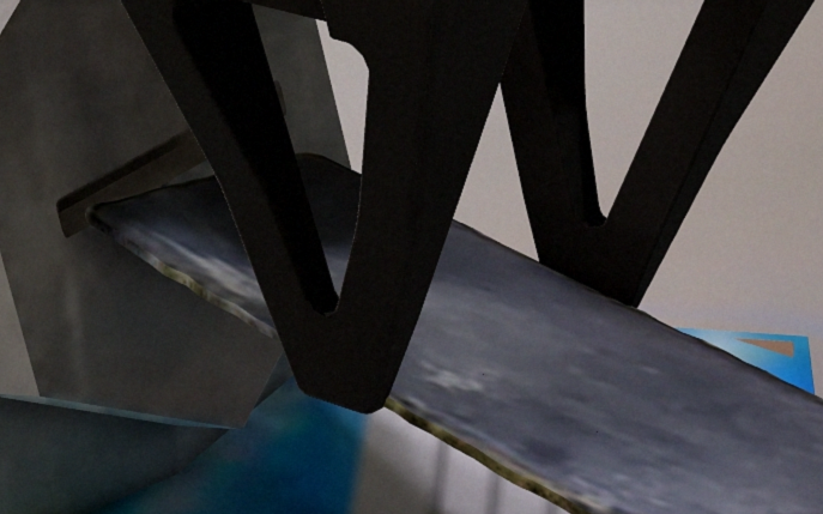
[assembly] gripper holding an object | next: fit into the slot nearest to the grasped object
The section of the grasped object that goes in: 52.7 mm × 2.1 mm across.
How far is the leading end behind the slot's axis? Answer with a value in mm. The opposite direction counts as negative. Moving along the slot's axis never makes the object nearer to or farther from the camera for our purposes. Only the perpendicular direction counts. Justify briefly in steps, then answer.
Leading end at (194, 181), slot at (175, 156)
Gap along the axis ≈ 4.4 mm
Pushed straight in, it lands at (173, 181)
Its miss has a component of 1.7 px toward the viewer
Scale that way ≈ 4.19 px/mm
Offset = 1.7 / 4.19 = 0.4 mm
So: -0.4
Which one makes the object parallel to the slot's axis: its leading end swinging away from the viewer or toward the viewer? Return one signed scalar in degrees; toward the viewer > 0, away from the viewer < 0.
0
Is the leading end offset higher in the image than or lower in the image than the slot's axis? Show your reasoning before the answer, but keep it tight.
Leading end at (194, 181), slot at (175, 156)
Gap along the axis ≈ 4.4 mm
Pushed straight in, it lands at (173, 181)
Its miss has a component of 25.3 px toward the bottom of the picture
Scale that way ≈ 6.21 px/mm
Offset = 25.3 / 6.21 = 4.1 mm
So: lower
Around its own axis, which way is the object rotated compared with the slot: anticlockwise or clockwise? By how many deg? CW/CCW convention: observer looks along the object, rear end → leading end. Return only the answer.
clockwise, 9°
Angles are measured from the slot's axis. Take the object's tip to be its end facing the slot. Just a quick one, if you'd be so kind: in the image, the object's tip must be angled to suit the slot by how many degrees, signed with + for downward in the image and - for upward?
+21°
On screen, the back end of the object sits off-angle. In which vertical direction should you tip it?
Up
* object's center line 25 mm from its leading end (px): (305, 240)
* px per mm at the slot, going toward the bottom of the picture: 6.2
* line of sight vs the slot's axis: 48°
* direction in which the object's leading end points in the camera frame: [-0.72, -0.38, 0.57]
